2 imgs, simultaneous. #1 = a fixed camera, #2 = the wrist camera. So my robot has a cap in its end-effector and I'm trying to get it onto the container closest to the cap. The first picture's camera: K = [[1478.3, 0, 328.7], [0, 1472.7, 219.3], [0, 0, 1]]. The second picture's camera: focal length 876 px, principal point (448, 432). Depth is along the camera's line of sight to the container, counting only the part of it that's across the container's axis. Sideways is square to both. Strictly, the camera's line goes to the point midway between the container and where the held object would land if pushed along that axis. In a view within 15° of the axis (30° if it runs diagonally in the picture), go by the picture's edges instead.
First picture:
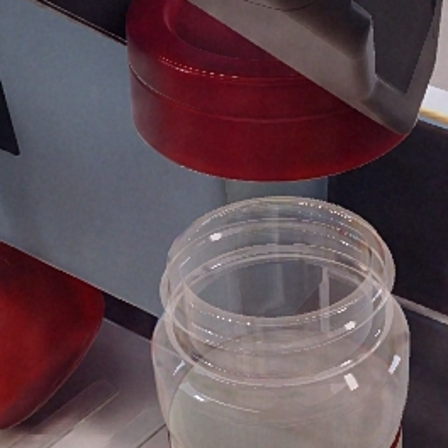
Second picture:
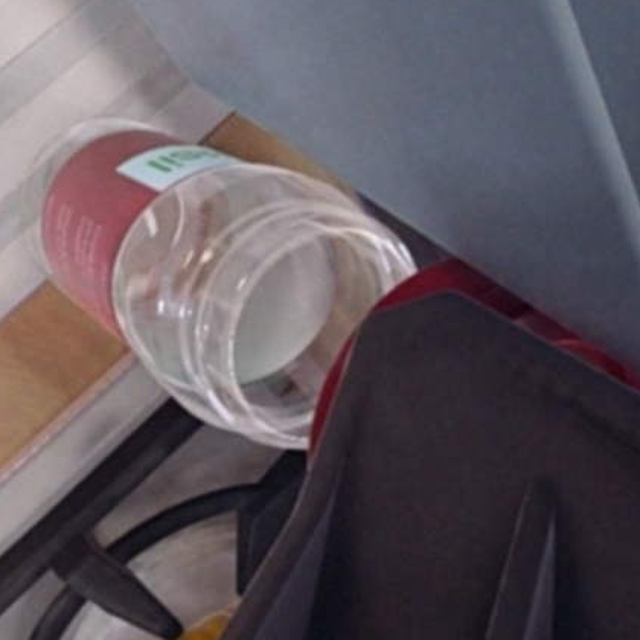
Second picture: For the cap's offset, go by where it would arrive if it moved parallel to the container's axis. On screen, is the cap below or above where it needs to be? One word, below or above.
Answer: below

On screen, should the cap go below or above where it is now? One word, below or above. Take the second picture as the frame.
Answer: above

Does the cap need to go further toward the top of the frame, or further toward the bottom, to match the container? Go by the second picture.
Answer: Further toward the top

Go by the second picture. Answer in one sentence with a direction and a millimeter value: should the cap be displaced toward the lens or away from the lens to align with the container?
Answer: It should be displaced 1.7 mm toward the lens.
